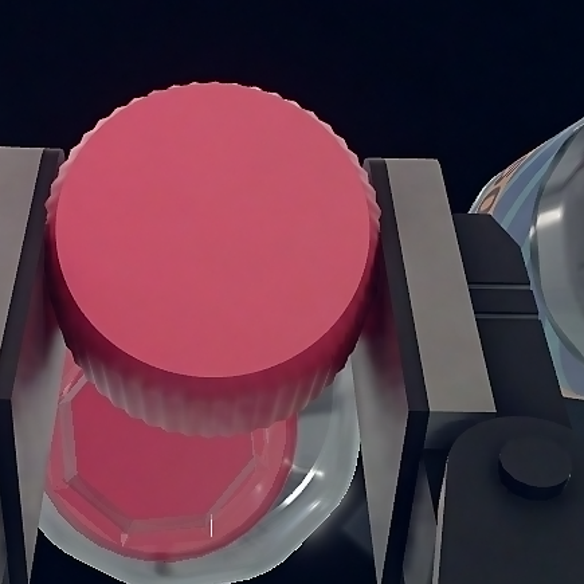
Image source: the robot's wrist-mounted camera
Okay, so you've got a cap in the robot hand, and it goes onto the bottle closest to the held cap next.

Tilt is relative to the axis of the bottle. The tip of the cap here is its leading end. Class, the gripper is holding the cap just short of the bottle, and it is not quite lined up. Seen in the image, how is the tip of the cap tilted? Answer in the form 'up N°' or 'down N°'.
down 16°
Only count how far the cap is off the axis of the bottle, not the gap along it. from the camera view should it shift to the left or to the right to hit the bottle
to the left
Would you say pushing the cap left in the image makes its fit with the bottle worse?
No
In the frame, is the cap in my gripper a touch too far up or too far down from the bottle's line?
up
